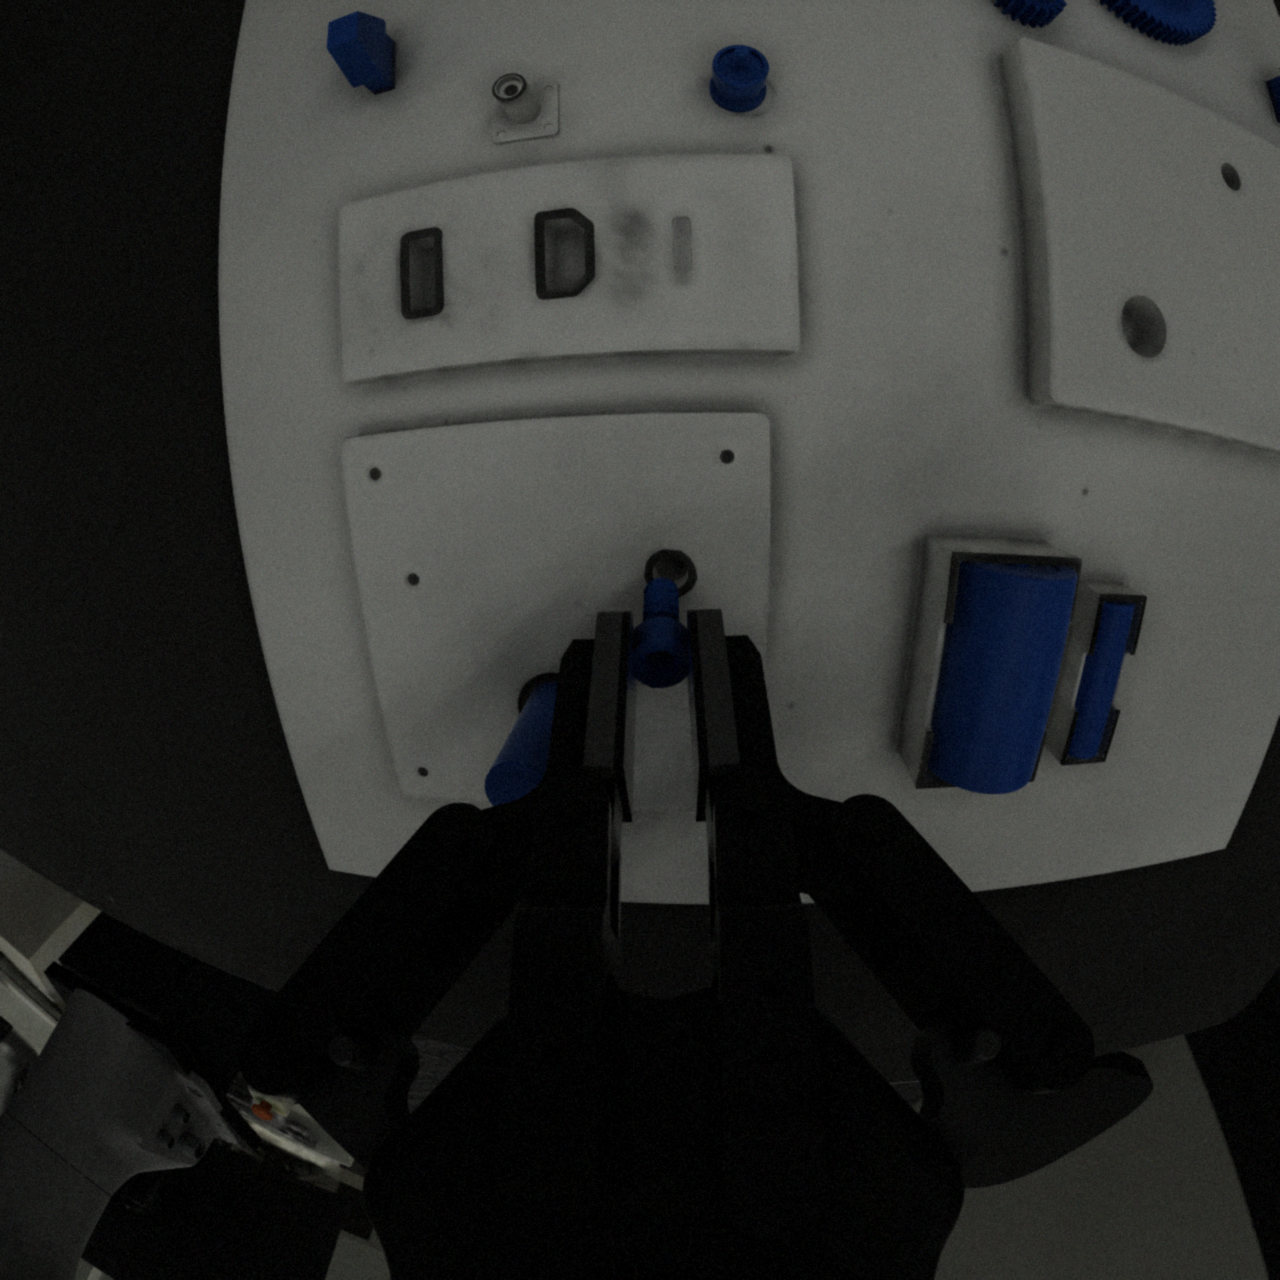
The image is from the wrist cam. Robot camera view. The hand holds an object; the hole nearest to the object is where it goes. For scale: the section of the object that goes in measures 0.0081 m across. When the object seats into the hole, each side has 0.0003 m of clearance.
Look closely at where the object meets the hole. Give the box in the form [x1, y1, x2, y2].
[560, 520, 730, 690]
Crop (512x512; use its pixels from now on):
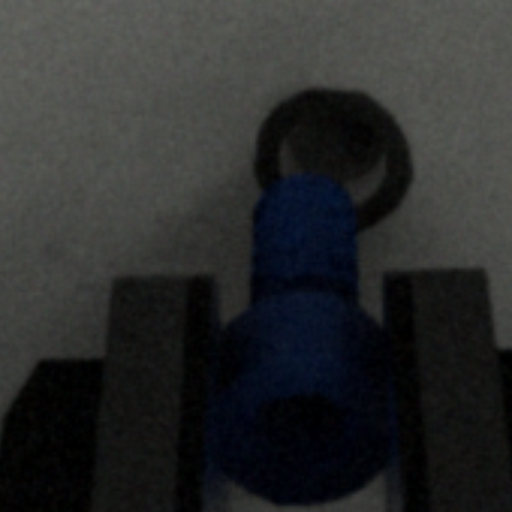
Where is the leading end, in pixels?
(304, 213)
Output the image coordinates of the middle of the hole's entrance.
(332, 163)
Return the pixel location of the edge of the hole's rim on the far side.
(323, 214)
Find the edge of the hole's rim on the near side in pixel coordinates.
(341, 111)
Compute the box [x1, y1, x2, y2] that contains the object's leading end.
[252, 168, 355, 257]
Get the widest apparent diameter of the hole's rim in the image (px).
108
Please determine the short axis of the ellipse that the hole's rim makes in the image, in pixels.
102
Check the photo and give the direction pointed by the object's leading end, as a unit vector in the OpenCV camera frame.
[0.02, -0.58, 0.82]
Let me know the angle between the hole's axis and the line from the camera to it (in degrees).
15.2
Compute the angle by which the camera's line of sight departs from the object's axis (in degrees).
30.8
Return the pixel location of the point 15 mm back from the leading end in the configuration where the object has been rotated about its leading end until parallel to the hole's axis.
(292, 273)
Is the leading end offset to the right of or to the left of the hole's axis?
Left
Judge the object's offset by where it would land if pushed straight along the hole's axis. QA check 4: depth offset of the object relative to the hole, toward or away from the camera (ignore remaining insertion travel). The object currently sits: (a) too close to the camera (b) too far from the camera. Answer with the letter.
b
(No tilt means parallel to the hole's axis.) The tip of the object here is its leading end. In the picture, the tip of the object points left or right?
left
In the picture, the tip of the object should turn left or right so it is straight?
right
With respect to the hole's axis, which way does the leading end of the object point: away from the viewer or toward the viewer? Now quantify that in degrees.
13.6 deg toward
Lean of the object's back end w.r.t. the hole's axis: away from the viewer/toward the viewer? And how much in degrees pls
13.6 deg away
